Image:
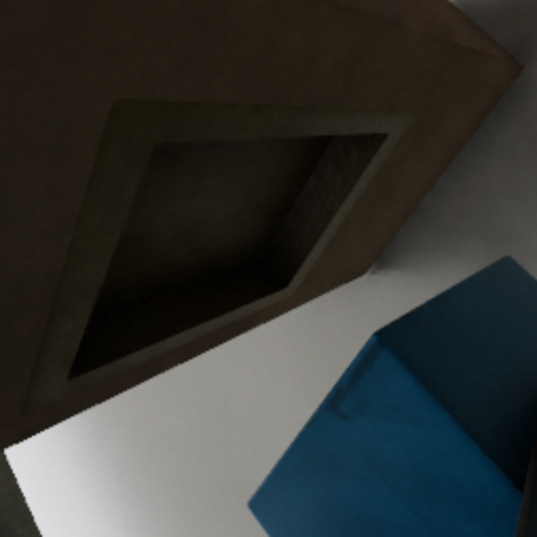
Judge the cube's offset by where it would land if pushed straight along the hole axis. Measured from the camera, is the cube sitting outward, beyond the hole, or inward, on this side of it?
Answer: Outward

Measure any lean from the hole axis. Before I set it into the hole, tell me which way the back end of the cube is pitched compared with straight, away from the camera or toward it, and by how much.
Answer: Toward the camera by 4°

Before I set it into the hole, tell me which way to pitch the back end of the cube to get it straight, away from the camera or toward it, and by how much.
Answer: Away from the camera by 4°

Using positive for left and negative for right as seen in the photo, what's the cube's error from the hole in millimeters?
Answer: -4.9 mm
